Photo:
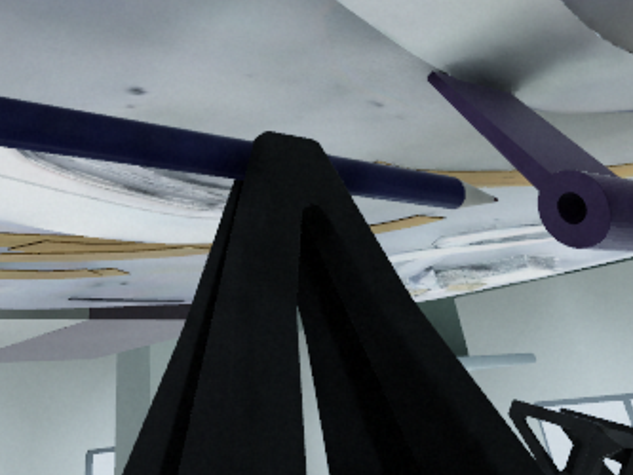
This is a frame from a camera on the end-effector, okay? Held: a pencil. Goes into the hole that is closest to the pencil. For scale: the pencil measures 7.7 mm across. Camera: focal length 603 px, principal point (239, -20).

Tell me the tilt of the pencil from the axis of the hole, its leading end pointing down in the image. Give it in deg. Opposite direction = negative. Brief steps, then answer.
Leading end at (498, 200)
50 mm back along its center line: (353, 177)
If it were straight, that would be at (351, 183)
The difference has a component of 6.1 px up in the image
At about 4.79 px/mm, that's 6.1 / 4.79 = 1.3 mm
Its rear end leans asin(1.3 / 50) = 1° that way, so its leading end points down in the image
Answer: 1
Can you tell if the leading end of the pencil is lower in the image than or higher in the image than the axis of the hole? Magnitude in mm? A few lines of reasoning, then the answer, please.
Leading end at (498, 200), hole at (571, 208)
Gap along the axis ≈ 36.5 mm
Pushed straight in, it lands at (579, 209)
Its miss has a component of 0.5 px down in the image
Scale that way ≈ 3.68 px/mm
Offset = 0.5 / 3.68 = 0.1 mm
Answer: lower, 0.1 mm
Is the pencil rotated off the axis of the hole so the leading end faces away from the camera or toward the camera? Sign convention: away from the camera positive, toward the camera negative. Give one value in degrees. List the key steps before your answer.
Leading end at (498, 200)
50 mm back along its center line: (353, 177)
If it were straight, that would be at (351, 183)
The difference has a component of 1.7 px toward the camera
At about 3.13 px/mm, that's 1.7 / 3.13 = 0.5 mm
Its rear end leans asin(0.5 / 50) = 1° that way, so its leading end points away from the camera
Answer: 1
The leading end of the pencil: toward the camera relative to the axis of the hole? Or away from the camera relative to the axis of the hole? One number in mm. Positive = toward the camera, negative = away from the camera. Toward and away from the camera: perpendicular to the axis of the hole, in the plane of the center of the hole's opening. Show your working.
Leading end at (498, 200), hole at (571, 208)
Gap along the axis ≈ 36.5 mm
Pushed straight in, it lands at (579, 209)
Its miss has a component of 7.8 px toward the camera
Scale that way ≈ 3.44 px/mm
Offset = 7.8 / 3.44 = 2.3 mm
Answer: 2.3
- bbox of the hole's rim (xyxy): [557, 192, 586, 224]
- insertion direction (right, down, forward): [0.84, 0.25, 0.48]
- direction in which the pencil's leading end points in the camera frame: [0.84, 0.27, 0.48]
